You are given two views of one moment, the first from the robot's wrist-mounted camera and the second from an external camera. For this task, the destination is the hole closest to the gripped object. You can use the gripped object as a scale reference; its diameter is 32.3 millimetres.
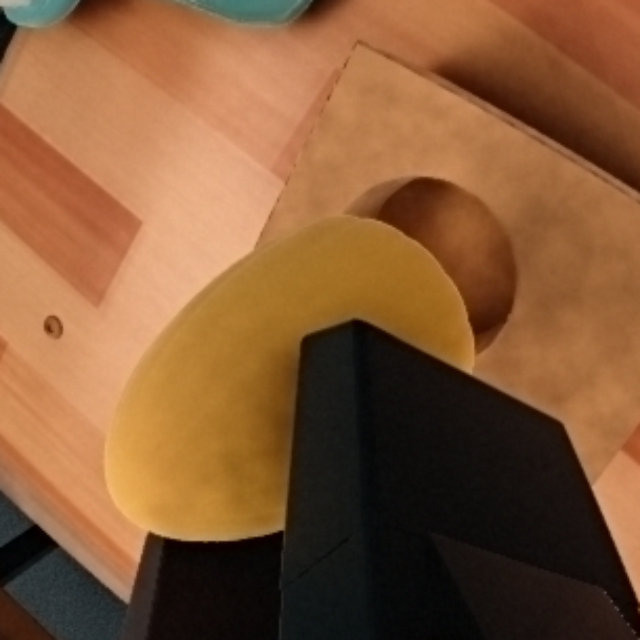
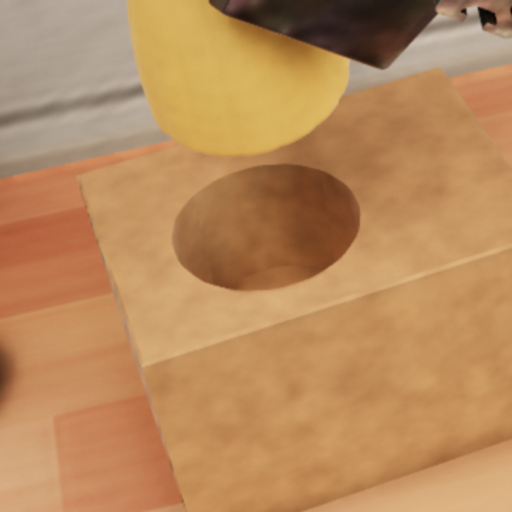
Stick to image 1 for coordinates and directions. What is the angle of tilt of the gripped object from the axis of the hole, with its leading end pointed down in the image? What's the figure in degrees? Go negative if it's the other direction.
-6

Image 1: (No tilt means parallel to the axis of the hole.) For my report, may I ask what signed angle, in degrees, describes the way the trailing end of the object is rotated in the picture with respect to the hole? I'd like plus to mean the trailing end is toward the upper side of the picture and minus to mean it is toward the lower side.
-6°

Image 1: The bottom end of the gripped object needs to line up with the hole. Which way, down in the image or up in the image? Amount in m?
Up, 0.003 m

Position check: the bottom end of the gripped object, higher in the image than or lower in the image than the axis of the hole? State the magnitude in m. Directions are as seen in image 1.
Lower, 0.003 m

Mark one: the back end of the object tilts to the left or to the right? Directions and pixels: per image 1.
left

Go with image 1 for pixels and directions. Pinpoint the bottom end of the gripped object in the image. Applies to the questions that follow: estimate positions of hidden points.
[356, 339]

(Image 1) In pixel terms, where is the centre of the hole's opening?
[417, 276]

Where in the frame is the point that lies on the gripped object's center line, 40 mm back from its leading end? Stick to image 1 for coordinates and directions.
[145, 480]

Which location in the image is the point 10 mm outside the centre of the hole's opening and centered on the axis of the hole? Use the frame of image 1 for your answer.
[402, 286]

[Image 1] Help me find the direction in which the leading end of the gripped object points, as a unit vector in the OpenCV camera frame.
[0.47, -0.32, 0.82]

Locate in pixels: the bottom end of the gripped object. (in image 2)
[248, 78]

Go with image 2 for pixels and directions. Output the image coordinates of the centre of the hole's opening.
[266, 224]

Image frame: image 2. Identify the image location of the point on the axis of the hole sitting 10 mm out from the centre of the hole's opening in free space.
[257, 180]

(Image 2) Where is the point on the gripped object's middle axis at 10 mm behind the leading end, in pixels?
[234, 33]

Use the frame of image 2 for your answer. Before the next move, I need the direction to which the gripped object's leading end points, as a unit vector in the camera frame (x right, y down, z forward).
[0.15, 0.53, 0.84]

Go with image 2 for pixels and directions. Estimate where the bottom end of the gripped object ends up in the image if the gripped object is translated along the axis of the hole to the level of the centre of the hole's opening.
[278, 232]

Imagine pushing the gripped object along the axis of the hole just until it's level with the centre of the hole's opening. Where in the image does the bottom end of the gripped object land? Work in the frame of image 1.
[416, 295]
